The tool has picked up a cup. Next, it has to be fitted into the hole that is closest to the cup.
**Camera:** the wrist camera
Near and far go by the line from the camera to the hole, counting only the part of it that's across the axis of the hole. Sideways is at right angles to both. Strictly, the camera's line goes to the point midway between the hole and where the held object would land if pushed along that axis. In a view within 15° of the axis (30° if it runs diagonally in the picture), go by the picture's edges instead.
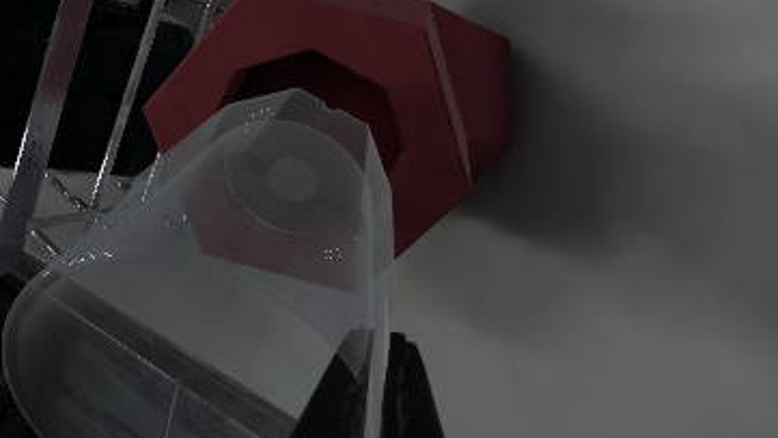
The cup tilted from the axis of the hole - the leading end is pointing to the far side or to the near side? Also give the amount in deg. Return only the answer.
10° to the near side
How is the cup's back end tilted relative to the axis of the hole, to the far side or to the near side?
Far side
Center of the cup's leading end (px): (295, 173)
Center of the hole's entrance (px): (304, 150)
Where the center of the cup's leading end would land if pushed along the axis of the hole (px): (306, 152)
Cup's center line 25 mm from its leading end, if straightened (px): (272, 218)
